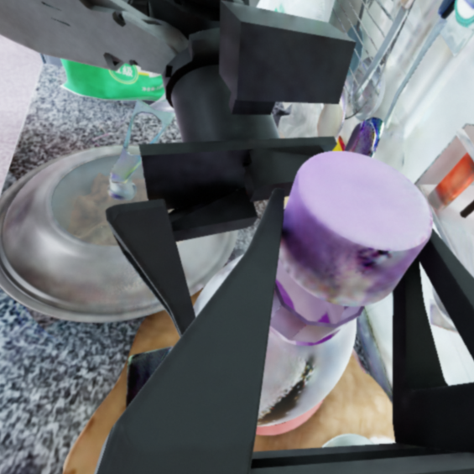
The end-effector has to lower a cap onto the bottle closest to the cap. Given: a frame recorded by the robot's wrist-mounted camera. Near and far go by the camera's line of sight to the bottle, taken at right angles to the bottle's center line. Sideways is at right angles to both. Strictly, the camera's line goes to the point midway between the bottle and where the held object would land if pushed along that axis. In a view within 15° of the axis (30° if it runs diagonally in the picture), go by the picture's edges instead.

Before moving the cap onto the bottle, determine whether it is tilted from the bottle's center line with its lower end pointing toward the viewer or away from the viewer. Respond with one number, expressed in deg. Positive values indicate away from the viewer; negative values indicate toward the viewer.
-7
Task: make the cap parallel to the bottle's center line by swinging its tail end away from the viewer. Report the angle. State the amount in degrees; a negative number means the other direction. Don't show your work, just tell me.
-7
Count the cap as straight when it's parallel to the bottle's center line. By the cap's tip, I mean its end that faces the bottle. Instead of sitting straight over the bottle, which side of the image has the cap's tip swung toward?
Right
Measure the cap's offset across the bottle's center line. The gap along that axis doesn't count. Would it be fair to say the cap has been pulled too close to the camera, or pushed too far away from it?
pushed
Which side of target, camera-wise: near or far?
Far.
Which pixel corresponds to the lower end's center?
(341, 246)
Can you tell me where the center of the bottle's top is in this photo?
(324, 271)
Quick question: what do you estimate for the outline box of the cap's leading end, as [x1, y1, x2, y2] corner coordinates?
[275, 201, 400, 307]
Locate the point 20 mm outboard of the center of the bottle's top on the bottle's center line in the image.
(343, 248)
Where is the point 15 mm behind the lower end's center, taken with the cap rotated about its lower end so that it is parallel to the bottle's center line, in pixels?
(357, 226)
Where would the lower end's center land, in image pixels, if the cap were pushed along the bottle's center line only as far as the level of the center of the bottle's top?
(330, 260)
